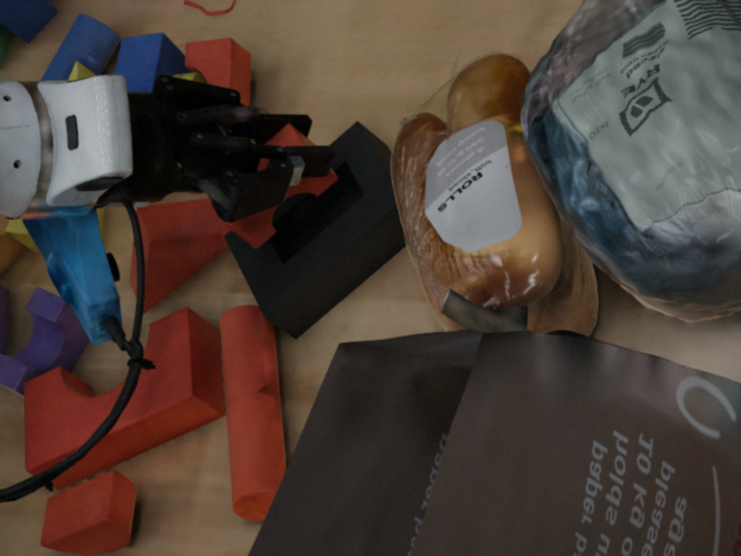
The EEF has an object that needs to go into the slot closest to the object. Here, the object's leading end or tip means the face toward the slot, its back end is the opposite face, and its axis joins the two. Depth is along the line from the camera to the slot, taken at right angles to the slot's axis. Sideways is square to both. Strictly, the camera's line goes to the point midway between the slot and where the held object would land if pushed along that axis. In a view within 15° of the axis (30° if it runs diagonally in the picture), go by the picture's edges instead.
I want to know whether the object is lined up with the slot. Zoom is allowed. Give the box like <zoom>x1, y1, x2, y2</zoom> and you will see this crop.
<zoom>150, 110, 350, 310</zoom>
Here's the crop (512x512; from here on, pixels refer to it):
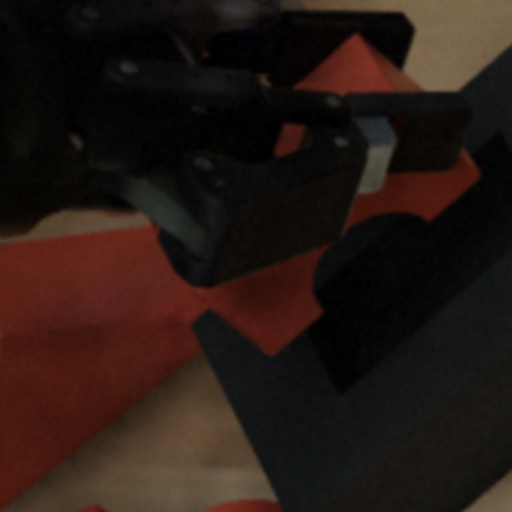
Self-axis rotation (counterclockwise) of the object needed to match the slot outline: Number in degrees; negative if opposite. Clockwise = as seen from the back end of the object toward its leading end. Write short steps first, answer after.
Across its leading end, its midline runs from (245, 315) to (455, 134)
Matched to the slot, that would run from (243, 311) to (458, 138)
So it's rolled about 3° counterclockwise
So: -3
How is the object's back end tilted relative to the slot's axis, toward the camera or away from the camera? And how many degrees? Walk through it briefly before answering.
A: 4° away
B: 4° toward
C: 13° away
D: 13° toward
Leading end at (350, 225)
10 mm back along its center line: (330, 208)
If it were straight, that would be at (328, 208)
The difference has a component of 1.7 px toward the camera
At about 2.52 px/mm, that's 1.7 / 2.52 = 0.7 mm
Its back end leans asin(0.7 / 10) = 4° that way, so its leading end points away from the camera
So: B
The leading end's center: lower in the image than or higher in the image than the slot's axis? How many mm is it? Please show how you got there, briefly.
Leading end at (350, 225), slot at (419, 263)
Gap along the axis ≈ 28.5 mm
Pushed straight in, it lands at (412, 273)
Its miss has a component of 12.1 px down in the image
Scale that way ≈ 3.72 px/mm
Offset = 12.1 / 3.72 = 3.3 mm
So: Lower, 3.3 mm
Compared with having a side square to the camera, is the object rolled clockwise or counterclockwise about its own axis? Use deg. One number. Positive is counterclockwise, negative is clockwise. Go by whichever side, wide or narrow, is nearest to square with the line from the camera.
-13
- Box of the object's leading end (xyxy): [219, 92, 483, 359]
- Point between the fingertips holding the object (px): (432, 90)
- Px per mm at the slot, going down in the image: 3.7
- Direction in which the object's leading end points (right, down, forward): [0.51, 0.43, 0.75]
